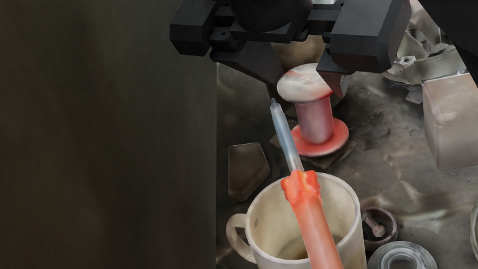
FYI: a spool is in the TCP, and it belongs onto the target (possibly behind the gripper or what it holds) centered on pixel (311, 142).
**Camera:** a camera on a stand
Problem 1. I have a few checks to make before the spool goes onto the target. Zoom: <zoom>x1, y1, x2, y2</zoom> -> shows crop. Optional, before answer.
<zoom>260, 50, 430, 220</zoom>
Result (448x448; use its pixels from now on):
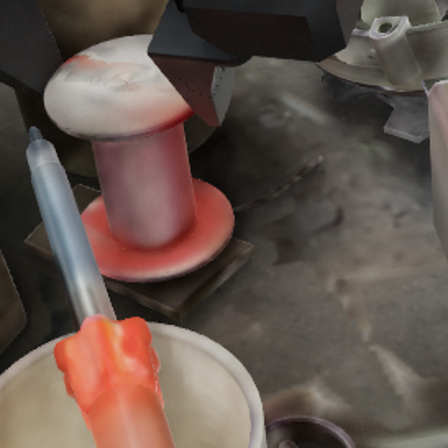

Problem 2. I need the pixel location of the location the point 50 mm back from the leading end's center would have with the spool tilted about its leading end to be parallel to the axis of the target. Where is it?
(131, 127)

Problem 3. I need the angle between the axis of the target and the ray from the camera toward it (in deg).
44 degrees

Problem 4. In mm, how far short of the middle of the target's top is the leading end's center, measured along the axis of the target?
5.4 mm

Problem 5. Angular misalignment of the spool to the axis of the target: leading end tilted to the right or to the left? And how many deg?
left, 1 degree

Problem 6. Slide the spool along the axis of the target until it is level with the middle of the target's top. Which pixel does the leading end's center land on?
(156, 240)

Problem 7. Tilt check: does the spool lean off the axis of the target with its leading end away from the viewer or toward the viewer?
toward

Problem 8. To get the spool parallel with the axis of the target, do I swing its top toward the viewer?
yes

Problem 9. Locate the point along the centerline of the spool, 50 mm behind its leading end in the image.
(132, 119)

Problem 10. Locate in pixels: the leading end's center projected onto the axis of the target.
(132, 233)

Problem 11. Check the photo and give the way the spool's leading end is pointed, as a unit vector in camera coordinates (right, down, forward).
[0.24, 0.74, 0.63]

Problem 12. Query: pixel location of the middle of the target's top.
(134, 243)

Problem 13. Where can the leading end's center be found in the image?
(154, 230)
